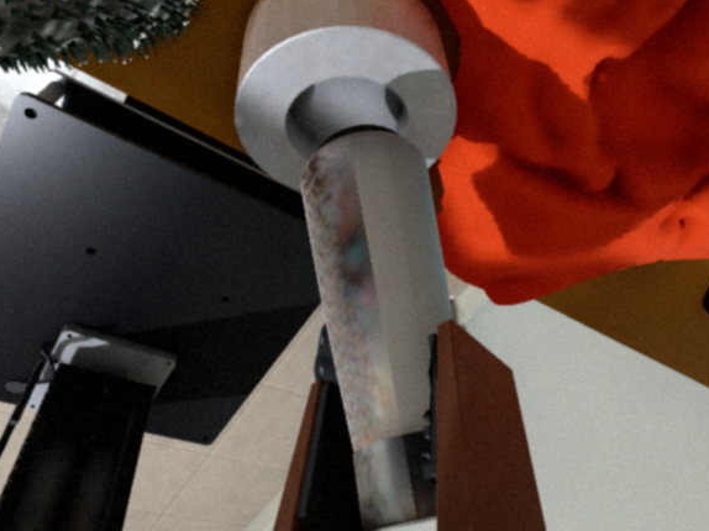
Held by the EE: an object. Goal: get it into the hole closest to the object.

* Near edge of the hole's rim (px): (343, 75)
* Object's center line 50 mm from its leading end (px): (384, 287)
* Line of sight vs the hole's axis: 42°
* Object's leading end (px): (360, 156)
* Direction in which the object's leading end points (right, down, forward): [-0.16, -0.86, 0.49]
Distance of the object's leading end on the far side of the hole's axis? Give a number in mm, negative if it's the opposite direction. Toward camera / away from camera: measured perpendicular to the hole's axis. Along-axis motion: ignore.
-8.6
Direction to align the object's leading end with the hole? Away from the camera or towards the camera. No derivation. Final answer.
Away
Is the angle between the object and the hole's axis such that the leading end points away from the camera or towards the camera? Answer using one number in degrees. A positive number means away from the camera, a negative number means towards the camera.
-6
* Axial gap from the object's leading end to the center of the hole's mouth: 24.3 mm
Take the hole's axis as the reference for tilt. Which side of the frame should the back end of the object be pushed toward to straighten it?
Left
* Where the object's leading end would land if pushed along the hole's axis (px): (357, 109)
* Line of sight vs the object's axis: 51°
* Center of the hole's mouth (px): (347, 127)
